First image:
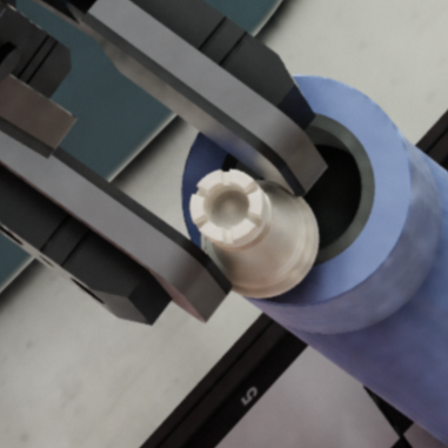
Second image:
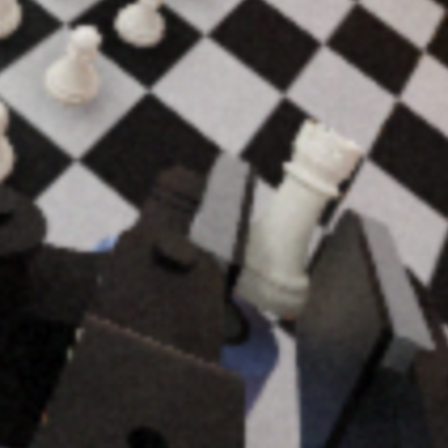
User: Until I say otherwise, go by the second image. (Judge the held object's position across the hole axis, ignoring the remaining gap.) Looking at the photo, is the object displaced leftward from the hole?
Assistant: No
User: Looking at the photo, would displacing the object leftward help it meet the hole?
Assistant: Yes
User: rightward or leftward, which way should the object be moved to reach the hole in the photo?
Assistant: leftward
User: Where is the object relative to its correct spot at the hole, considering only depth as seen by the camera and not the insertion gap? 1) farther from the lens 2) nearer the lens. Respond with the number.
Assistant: 1
